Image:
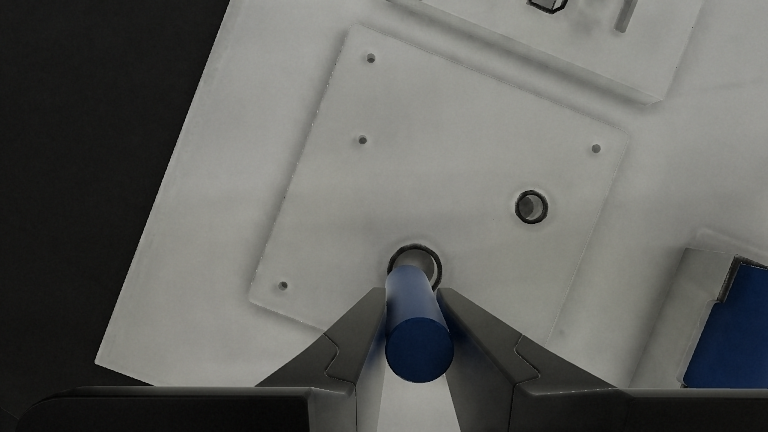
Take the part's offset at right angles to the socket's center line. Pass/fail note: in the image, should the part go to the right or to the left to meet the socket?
To the right
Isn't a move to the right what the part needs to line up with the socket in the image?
Yes
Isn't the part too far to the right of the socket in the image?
No
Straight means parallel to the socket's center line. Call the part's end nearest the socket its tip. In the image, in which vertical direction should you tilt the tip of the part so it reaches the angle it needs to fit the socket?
Down
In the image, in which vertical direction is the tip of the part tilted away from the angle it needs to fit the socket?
Up
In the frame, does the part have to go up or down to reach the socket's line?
It has to go up in the frame.
